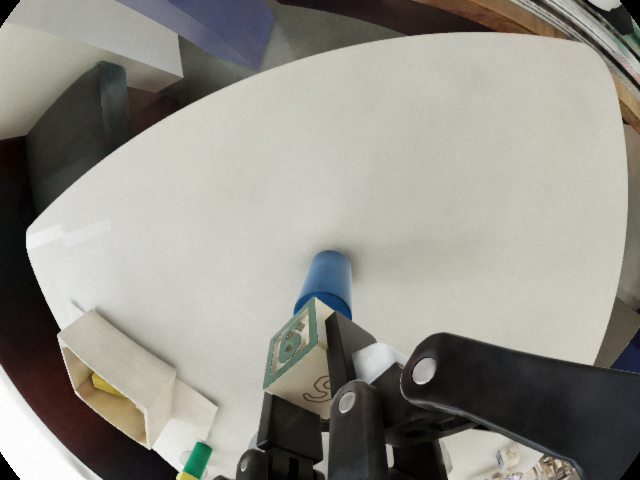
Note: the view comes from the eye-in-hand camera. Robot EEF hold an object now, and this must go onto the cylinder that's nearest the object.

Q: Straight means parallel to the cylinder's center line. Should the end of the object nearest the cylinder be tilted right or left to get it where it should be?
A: right

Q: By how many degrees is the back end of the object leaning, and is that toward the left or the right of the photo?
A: 9°, toward the right.

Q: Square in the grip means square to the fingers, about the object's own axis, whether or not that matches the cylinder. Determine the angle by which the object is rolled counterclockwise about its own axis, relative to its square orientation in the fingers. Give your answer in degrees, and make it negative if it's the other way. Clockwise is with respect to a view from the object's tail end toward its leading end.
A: -1

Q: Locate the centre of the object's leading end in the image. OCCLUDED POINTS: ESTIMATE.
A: [317, 336]

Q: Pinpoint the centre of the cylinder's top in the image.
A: [322, 318]

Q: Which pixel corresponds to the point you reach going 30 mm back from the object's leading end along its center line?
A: [323, 388]

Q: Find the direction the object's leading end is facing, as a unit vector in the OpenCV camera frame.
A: [-0.06, -0.29, 0.95]

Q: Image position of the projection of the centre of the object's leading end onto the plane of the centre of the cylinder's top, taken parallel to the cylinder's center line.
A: [320, 318]

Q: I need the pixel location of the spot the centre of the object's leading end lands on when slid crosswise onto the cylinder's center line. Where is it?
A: [319, 336]

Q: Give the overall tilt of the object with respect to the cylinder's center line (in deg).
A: 9°
